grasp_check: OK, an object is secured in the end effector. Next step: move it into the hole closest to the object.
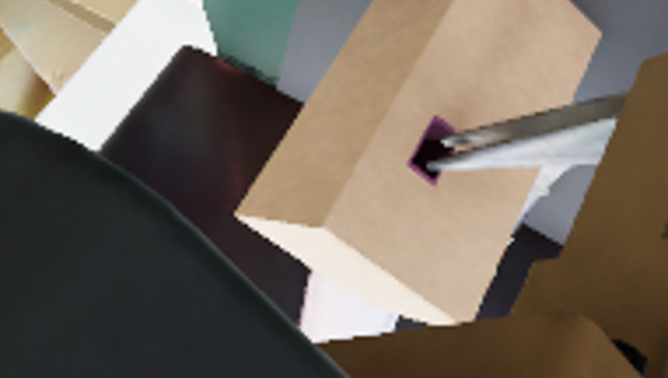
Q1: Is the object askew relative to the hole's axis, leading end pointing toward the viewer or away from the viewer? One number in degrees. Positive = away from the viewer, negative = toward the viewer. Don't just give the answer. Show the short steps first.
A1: If it were straight, the object would be seen about 35° from end-on
It's seen about 39° from end-on
Its back end leans 39 - 35 = 4° away from the viewer, so its leading end points toward the viewer
=> -4
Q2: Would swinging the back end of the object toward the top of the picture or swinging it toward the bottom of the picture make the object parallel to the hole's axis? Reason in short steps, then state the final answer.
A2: Leading end at [436, 152]
30 mm back along its center line: [550, 136]
If it were straight, that would be at [542, 155]
The difference has a component of 18.7 px toward the top of the picture
At about 6.28 px/mm, that's 18.7 / 6.28 = 3.0 mm
Its back end leans asin(3.0 / 30) = 6° that way, so its leading end points toward the bottom of the picture
=> down
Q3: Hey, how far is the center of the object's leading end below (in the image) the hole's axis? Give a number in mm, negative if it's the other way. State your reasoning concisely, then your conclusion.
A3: Leading end at [436, 152], hole at [434, 149]
Gap along the axis ≈ 0.5 mm
Pushed straight in, it lands at [435, 152]
Its miss has a component of 2.9 px toward the bottom of the picture
Scale that way ≈ 5.48 px/mm
Offset = 2.9 / 5.48 = 0.5 mm
=> +0.5
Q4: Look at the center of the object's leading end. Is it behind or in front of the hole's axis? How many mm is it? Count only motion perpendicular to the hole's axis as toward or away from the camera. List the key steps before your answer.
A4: Leading end at [436, 152], hole at [434, 149]
Gap along the axis ≈ 0.5 mm
Pushed straight in, it lands at [435, 152]
Its miss has a component of 0.6 px away from the viewer
Scale that way ≈ 4.34 px/mm
Offset = 0.6 / 4.34 = 0.1 mm
=> behind, 0.1 mm
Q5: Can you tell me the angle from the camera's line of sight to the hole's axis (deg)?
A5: 35 degrees
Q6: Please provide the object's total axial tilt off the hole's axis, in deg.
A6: 7 degrees
